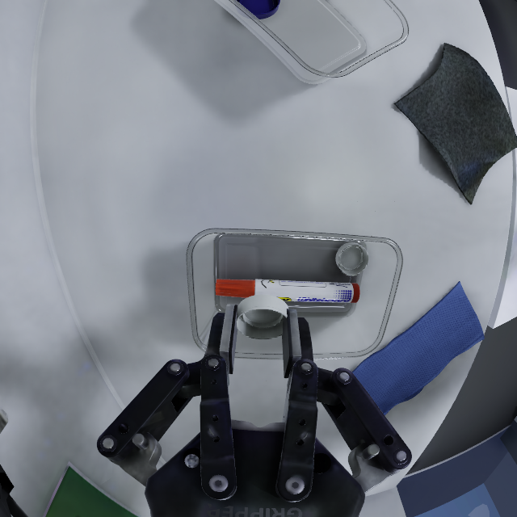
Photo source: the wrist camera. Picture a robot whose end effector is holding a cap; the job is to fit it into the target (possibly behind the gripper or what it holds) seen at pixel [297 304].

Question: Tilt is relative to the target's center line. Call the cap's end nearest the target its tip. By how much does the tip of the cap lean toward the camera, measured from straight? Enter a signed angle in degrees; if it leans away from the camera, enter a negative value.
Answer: 21°
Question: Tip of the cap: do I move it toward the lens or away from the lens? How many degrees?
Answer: Away from the lens, 21°
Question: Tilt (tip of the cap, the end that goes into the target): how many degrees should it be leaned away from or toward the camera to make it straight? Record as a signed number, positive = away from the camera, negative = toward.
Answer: 21°
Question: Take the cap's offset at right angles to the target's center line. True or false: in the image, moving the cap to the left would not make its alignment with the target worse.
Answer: False
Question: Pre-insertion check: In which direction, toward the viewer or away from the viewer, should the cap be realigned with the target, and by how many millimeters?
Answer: Away from the viewer, 18.2 mm
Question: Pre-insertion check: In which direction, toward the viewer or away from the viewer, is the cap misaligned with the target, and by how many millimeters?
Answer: Toward the viewer, 18.2 mm
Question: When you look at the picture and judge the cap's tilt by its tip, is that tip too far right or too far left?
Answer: The tip is too far right.
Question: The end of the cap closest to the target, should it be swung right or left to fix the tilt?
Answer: It should be swung left.
